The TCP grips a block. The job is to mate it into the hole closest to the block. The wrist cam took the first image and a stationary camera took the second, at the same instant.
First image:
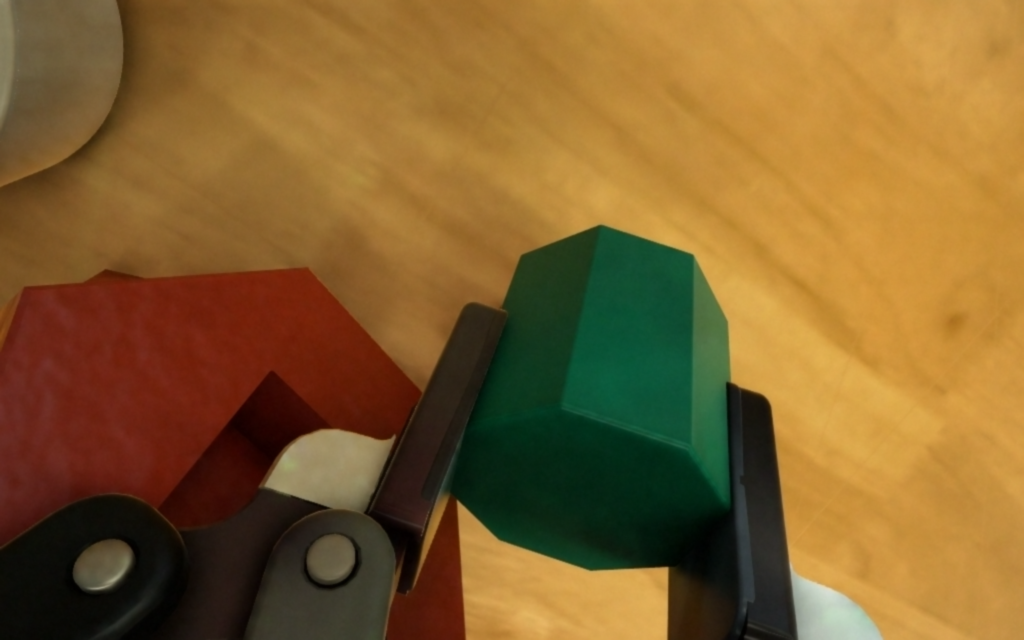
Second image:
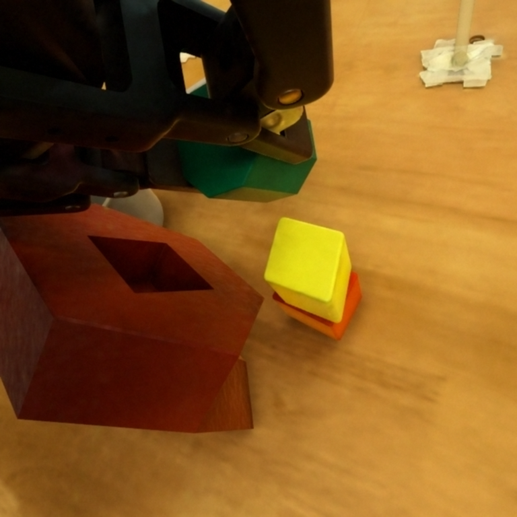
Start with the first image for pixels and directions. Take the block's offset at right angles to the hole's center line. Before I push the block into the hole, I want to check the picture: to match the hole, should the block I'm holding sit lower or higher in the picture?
lower

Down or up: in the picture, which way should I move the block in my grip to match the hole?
down

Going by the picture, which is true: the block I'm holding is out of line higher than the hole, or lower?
higher

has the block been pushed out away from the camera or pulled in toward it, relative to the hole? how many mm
pushed out away from the camera, 15.2 mm

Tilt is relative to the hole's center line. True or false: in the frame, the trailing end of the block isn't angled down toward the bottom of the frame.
False

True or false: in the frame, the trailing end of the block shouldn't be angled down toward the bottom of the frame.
True

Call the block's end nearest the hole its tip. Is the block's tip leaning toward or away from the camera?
It's leaning away from the camera.

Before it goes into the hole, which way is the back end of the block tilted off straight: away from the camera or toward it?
The back end is tilted 2° toward the camera.

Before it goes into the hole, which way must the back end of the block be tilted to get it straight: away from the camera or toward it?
The back end must be tilted 2° away from the camera.

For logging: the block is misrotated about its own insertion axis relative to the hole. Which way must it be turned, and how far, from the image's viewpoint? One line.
clockwise 5 degrees

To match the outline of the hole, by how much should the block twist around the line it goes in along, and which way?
Clockwise, 5°.
